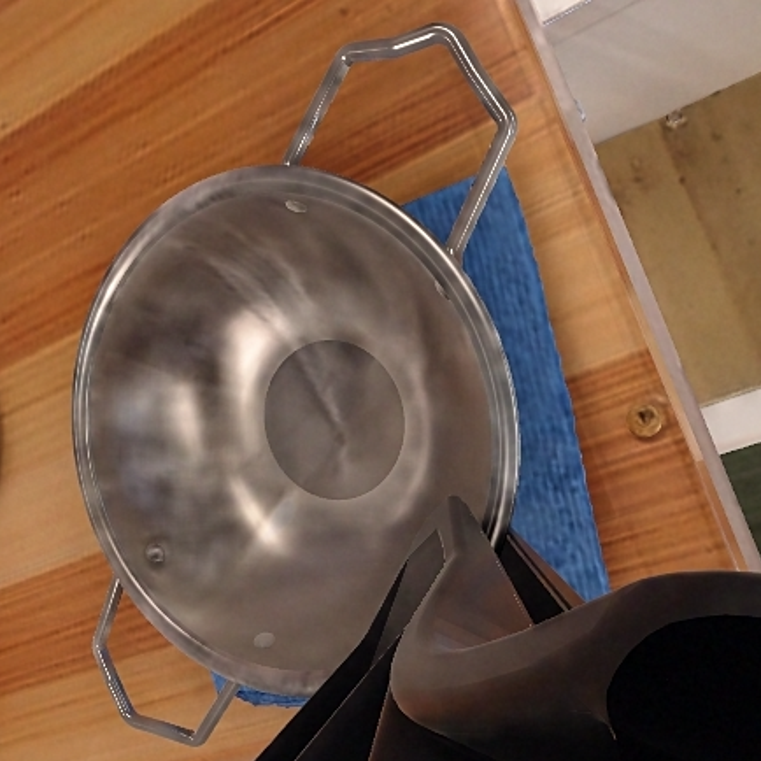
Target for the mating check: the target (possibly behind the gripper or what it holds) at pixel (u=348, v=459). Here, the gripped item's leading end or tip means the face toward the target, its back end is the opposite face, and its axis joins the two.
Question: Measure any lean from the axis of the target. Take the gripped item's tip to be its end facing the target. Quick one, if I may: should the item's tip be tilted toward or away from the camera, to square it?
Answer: Away

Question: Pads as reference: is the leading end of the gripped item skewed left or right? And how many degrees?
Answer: Right, 26°

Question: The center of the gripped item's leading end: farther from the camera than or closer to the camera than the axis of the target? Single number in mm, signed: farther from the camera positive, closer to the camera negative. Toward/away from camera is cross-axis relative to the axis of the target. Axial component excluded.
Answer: -3.6

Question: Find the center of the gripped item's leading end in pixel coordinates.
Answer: (331,420)

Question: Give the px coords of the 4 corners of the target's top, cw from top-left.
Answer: (116,301), (511,159), (637,656), (215,705)

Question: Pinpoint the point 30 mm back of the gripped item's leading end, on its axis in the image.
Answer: (251,438)

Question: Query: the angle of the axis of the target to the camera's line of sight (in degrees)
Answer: 20°

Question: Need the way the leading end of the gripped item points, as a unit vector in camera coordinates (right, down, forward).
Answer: [0.48, -0.11, 0.87]

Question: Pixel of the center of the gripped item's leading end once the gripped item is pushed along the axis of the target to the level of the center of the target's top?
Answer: (351,416)

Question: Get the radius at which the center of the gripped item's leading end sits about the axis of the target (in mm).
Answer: 10.2 mm
